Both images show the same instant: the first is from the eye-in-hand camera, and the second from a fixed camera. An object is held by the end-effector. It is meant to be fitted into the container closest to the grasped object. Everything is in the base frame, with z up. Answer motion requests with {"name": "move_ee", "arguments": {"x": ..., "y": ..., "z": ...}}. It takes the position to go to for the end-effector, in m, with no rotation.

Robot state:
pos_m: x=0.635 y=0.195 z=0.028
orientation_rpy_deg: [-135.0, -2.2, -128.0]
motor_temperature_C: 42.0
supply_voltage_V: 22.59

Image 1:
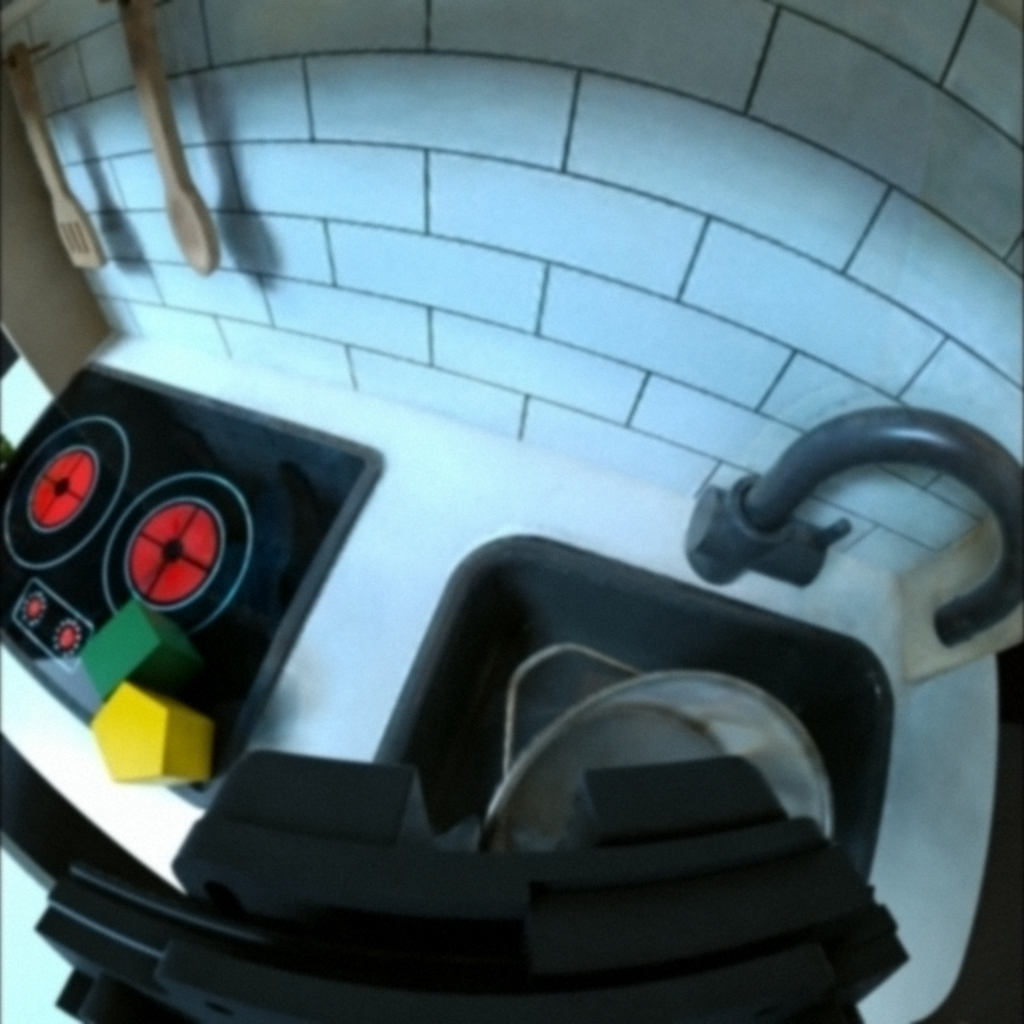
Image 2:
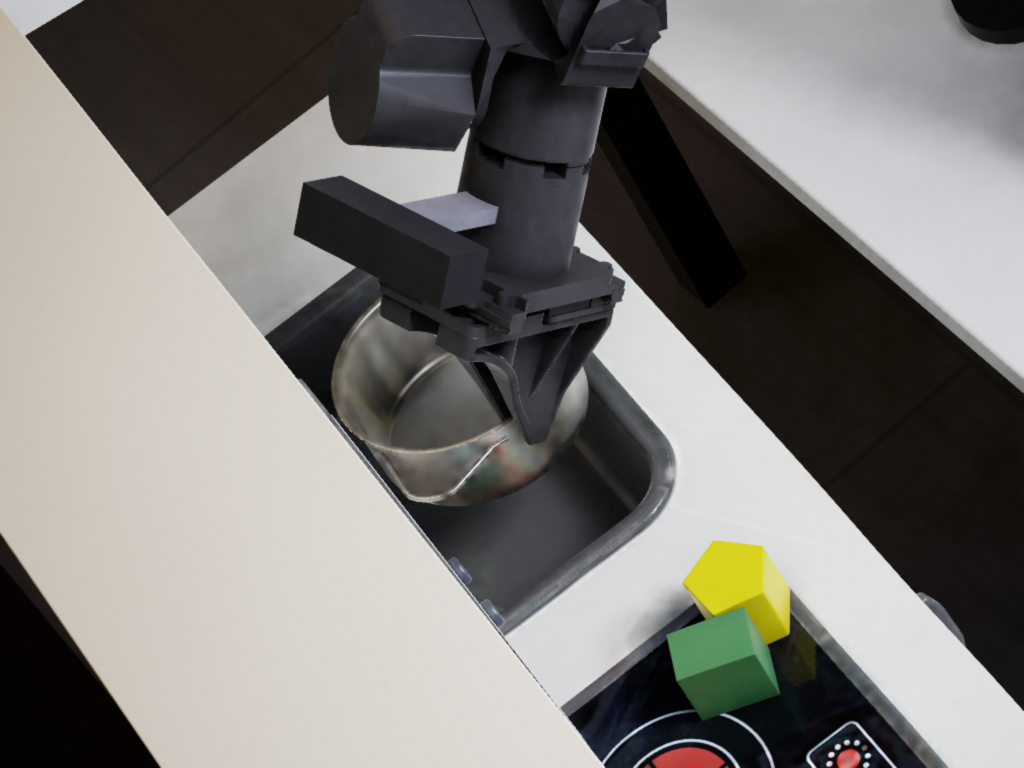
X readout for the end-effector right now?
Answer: 0.635
